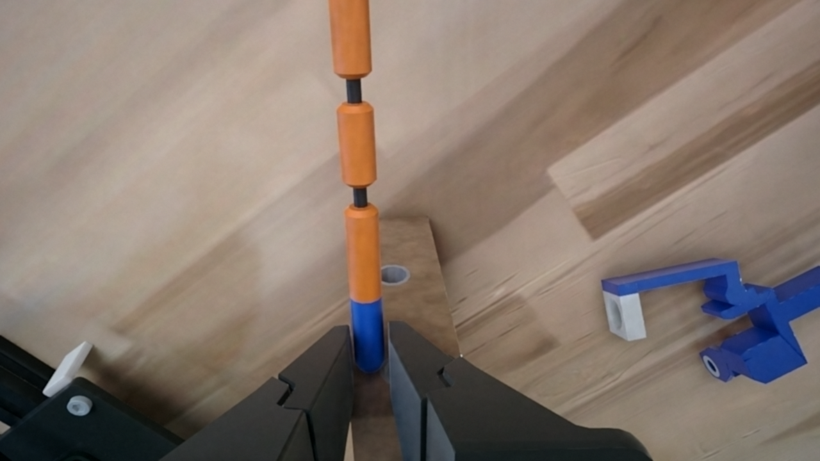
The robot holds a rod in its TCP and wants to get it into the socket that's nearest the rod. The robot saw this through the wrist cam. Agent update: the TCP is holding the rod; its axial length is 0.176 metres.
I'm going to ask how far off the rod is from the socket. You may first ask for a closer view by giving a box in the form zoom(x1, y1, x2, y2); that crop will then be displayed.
zoom(280, 270, 440, 430)
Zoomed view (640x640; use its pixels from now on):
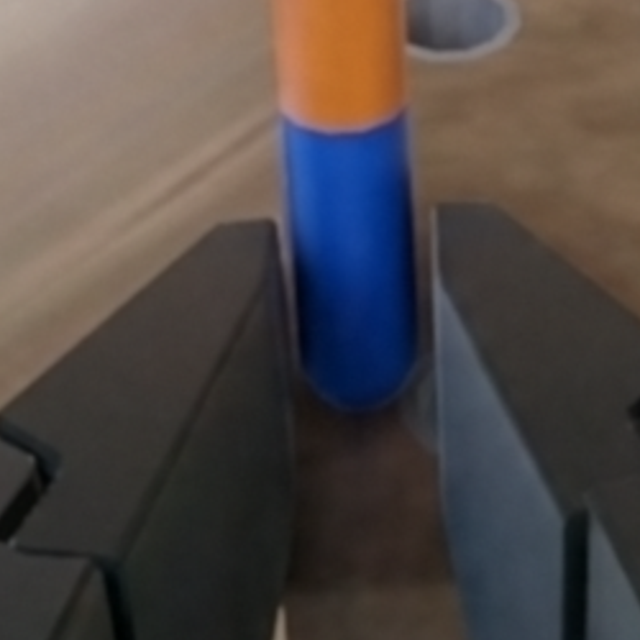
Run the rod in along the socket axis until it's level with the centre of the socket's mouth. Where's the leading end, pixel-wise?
(362, 406)
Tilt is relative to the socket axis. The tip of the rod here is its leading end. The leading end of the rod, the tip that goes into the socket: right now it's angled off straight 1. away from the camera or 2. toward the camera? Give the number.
2
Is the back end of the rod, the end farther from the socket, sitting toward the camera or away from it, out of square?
Away from it
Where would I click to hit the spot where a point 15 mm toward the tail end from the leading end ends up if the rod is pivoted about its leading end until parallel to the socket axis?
(352, 225)
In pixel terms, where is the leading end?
(362, 397)
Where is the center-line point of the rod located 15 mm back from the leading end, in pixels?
(351, 213)
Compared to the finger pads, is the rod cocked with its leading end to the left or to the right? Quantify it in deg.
0 deg
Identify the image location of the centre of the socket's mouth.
(489, 398)
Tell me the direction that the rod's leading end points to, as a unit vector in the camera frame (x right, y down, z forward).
[0.02, 0.90, 0.44]
